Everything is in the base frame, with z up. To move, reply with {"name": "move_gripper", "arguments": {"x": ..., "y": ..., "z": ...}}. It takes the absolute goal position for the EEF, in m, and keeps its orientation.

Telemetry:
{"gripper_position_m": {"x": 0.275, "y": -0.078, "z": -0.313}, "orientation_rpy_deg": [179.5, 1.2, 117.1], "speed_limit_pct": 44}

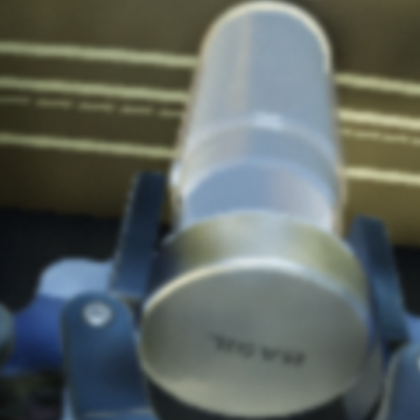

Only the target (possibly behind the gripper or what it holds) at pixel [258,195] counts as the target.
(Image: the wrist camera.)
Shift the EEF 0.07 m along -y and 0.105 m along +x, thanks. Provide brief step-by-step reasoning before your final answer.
Now at {"x": 0.275, "y": -0.078, "z": -0.313}
Move by {"x": 0.105, "y": -0.070, "z": 0.000}
x: 0.275 + 0.105 = 0.380
y: -0.078 - 0.070 = -0.148
z: -0.313 + 0.000 = -0.313
=> {"name": "move_gripper", "arguments": {"x": 0.380, "y": -0.148, "z": -0.313}}
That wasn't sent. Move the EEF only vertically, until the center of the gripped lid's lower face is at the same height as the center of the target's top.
{"name": "move_gripper", "arguments": {"x": 0.275, "y": -0.078, "z": -0.350}}
